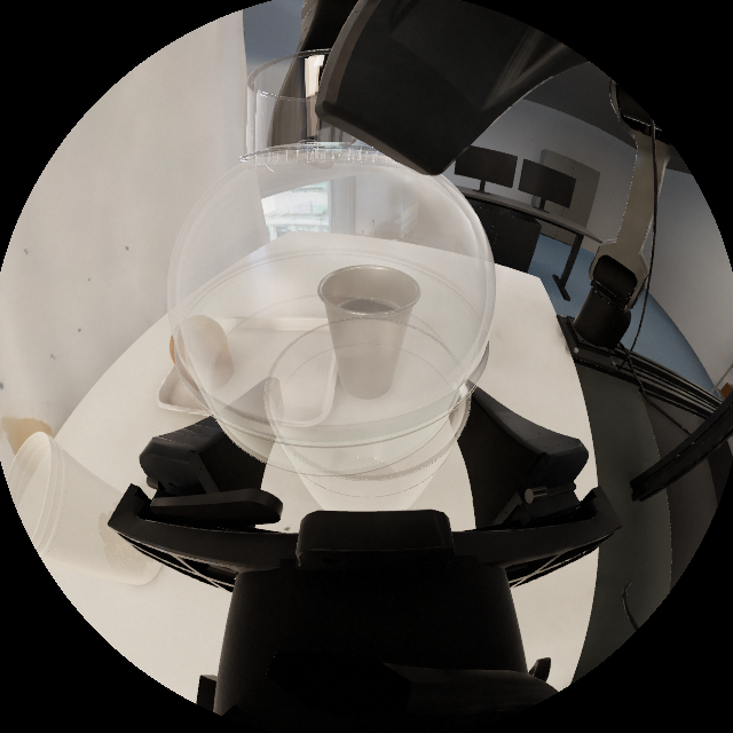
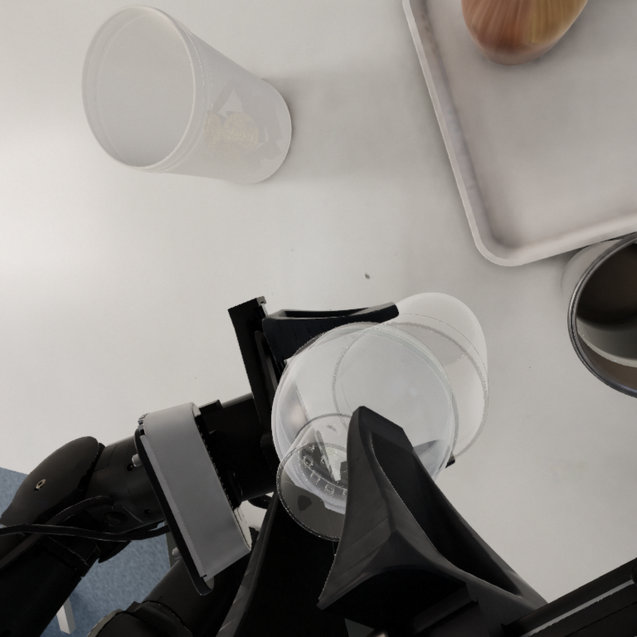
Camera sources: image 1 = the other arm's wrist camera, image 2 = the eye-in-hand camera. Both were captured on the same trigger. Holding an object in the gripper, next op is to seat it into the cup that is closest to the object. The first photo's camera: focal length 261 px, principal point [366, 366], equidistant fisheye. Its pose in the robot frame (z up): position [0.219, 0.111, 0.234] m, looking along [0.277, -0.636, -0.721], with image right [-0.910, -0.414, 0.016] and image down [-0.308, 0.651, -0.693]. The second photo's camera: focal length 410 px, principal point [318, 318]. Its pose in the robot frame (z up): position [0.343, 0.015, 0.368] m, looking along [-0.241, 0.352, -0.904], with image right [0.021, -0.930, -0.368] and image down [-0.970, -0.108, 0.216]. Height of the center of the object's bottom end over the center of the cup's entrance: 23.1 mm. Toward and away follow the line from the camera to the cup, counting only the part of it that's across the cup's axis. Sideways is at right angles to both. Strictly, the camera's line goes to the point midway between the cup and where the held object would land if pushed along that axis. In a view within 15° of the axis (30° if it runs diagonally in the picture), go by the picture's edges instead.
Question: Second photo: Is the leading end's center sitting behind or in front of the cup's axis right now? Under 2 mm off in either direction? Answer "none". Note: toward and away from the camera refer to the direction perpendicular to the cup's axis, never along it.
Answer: none
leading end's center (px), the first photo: [331, 354]
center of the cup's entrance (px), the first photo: [368, 378]
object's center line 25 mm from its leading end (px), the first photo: [331, 282]
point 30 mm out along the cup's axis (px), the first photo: [369, 318]
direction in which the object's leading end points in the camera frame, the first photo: [-0.08, 0.73, 0.68]
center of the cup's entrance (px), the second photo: [404, 397]
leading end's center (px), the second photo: [369, 397]
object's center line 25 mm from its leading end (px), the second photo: [359, 421]
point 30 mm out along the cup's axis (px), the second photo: [393, 420]
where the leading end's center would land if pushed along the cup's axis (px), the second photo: [380, 381]
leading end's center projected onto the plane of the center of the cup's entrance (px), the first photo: [336, 398]
